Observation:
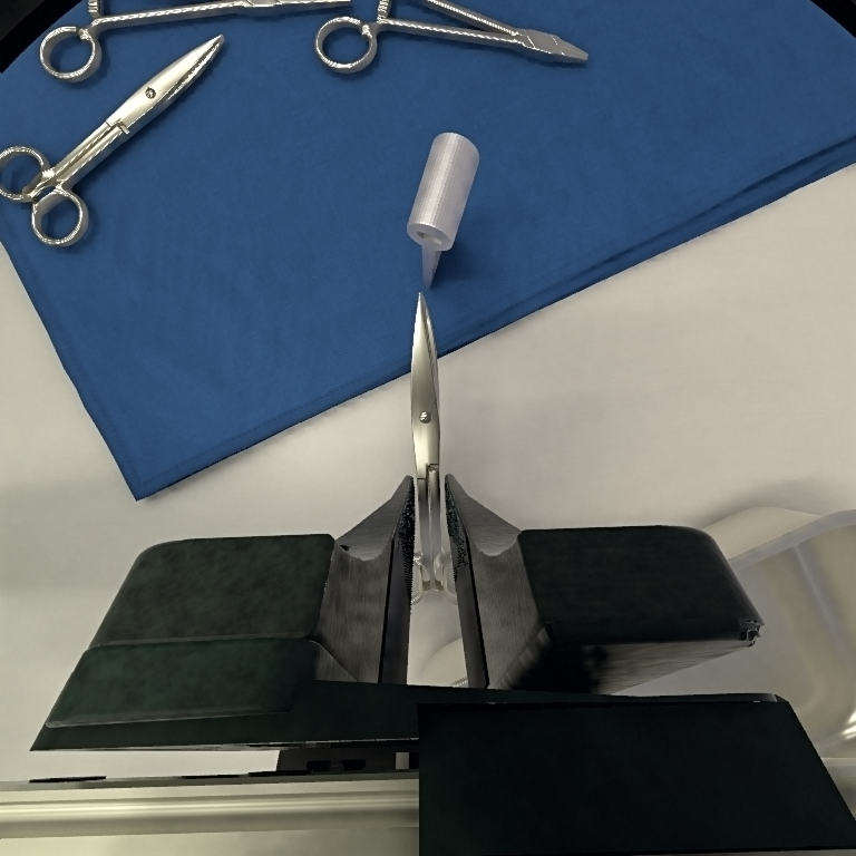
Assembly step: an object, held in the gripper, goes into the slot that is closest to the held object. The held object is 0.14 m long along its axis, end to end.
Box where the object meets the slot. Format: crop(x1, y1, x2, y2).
crop(370, 220, 560, 410)
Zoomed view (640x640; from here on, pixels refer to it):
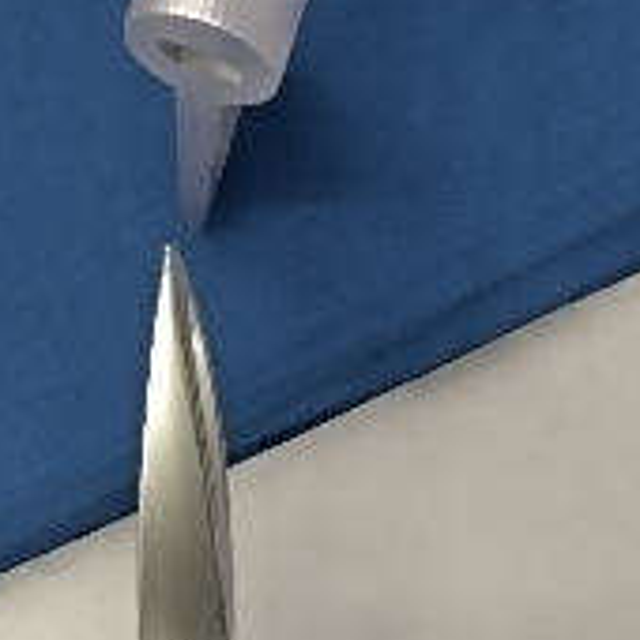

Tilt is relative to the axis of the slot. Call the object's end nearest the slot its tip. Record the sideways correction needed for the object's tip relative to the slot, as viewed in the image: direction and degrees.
Right, 21°

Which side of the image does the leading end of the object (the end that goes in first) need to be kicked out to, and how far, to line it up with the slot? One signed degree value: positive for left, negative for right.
-21°

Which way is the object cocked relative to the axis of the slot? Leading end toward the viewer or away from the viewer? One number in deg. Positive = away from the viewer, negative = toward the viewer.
-11

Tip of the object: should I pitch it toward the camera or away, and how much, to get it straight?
Away, 11°

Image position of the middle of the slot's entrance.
[200, 61]

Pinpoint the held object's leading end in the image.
[171, 243]

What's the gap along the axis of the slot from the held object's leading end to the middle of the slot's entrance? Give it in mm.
19 mm

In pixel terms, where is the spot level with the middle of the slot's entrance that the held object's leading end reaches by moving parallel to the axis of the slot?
[226, 70]
